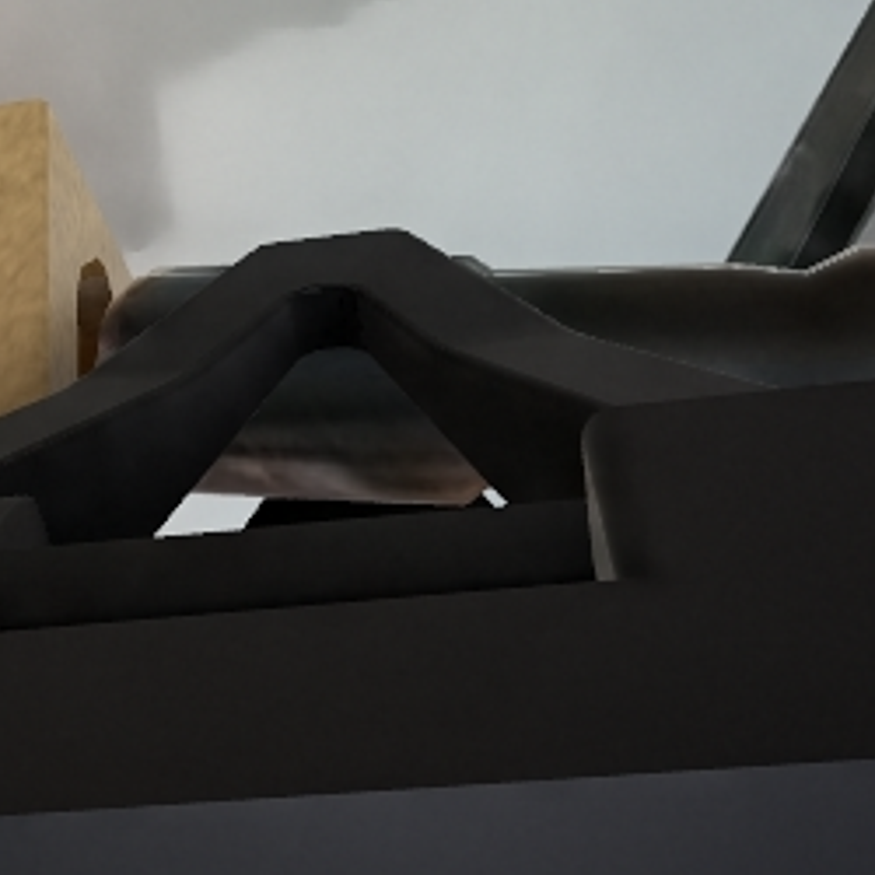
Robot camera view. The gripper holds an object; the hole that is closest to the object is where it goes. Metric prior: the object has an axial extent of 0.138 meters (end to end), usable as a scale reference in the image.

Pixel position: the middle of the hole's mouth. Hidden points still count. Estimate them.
(105, 382)

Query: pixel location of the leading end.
(119, 376)

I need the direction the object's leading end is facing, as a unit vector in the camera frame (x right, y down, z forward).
[-0.94, 0.04, 0.34]

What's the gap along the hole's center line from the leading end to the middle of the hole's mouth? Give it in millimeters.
2.3 mm

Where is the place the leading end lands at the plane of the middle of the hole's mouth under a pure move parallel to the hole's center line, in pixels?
(96, 379)

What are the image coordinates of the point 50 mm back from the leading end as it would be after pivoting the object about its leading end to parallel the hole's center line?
(651, 307)

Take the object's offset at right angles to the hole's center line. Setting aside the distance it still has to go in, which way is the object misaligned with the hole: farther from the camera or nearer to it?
Nearer

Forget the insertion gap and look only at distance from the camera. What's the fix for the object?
Move it away from the camera.

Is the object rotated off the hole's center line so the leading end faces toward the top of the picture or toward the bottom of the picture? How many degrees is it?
up, 6°

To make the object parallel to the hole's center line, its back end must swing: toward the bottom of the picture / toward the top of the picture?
up

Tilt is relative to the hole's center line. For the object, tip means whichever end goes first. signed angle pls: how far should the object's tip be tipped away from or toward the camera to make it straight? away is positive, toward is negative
-11°

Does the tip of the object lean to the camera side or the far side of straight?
It leans to the far side, by 11°.

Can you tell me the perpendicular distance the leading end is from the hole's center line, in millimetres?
4.2 mm
